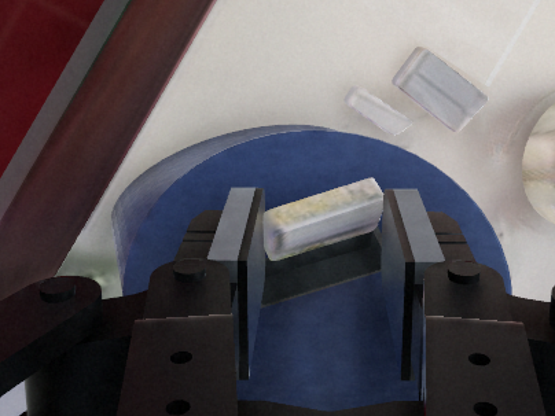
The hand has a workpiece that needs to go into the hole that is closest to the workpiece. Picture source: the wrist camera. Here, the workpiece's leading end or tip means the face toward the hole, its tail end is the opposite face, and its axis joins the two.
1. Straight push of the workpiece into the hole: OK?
No. Turn the workpiece 3.1° clockwise, as seen from its tail end. Then guide it straight in.
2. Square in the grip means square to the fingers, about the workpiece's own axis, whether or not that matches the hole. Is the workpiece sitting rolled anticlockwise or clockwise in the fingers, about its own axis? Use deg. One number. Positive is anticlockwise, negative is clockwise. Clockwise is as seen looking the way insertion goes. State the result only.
23.5
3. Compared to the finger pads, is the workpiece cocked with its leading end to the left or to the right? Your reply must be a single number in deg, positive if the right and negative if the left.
-1.3
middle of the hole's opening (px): (319, 266)
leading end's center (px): (321, 237)
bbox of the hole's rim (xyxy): [246, 230, 391, 305]
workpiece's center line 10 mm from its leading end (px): (322, 208)
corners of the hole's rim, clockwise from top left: (246, 266), (372, 230), (391, 266), (260, 305)
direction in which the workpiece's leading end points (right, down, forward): [-0.04, 0.72, 0.69]
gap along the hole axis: 10.9 mm
